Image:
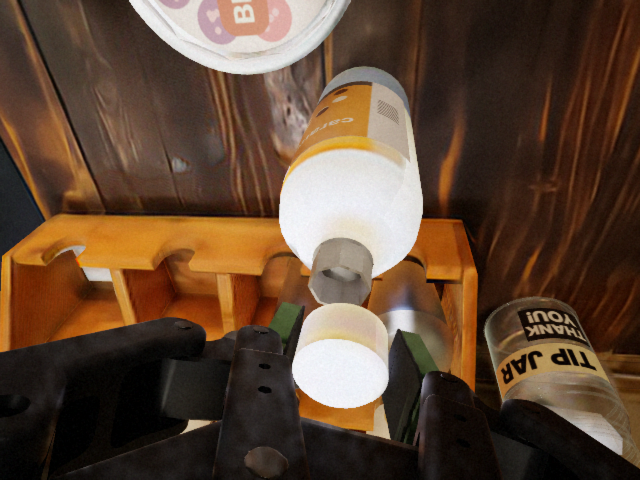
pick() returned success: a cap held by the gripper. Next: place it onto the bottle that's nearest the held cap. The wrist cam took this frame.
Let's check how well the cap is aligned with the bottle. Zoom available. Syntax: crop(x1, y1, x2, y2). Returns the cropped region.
crop(240, 230, 430, 420)
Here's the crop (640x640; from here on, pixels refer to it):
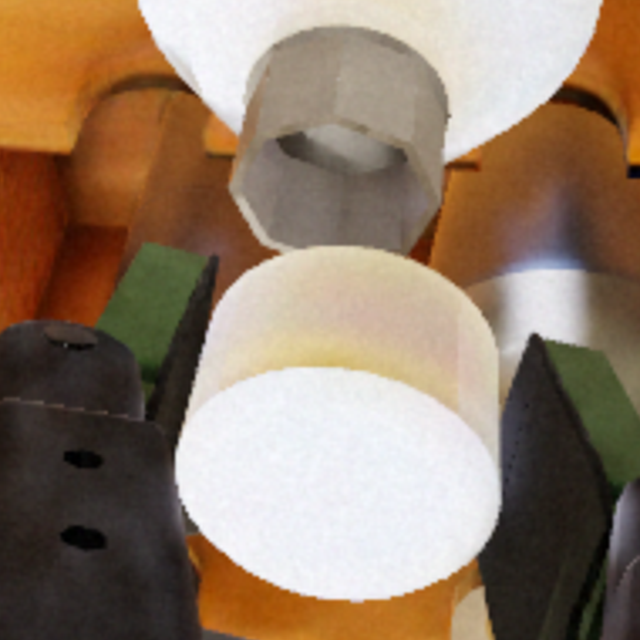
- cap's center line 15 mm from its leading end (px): (338, 462)
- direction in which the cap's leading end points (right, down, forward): [0.14, -0.49, 0.86]
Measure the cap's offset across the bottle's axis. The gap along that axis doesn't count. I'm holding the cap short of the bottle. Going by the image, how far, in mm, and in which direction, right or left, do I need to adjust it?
4.4 mm, left
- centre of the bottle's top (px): (334, 195)
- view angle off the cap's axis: 44 degrees
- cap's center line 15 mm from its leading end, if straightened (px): (338, 473)
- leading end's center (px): (350, 360)
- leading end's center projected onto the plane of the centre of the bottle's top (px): (367, 201)
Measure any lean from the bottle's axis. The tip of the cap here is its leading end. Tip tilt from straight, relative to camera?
7° away from the camera.
